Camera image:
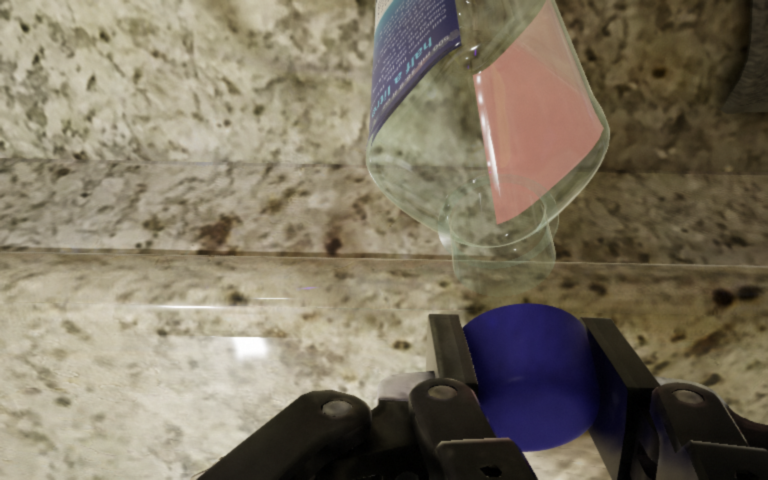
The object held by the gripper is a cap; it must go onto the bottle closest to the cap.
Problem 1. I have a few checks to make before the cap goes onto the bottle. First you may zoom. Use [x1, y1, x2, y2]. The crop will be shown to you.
[270, 130, 600, 460]
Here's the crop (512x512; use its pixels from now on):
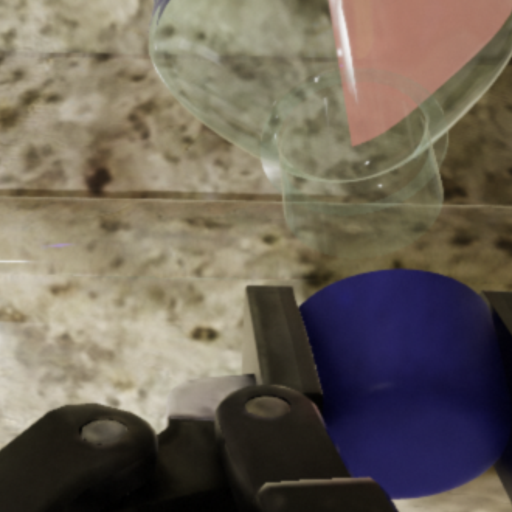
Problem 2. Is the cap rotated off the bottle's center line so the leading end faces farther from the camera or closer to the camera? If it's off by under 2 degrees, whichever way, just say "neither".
neither
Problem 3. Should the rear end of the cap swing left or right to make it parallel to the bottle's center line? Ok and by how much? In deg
0 degrees
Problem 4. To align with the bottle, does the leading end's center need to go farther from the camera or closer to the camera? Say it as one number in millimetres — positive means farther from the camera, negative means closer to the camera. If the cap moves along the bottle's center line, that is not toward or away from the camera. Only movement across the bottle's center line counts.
-8.0
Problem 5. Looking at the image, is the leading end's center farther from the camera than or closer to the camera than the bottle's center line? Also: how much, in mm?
farther, 8.0 mm
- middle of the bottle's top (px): [363, 203]
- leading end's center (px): [387, 337]
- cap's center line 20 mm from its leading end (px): [405, 452]
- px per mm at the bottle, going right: 6.3
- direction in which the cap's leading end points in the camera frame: [0.01, -0.68, 0.73]
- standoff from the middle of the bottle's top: 21.1 mm
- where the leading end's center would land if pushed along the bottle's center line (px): [370, 237]
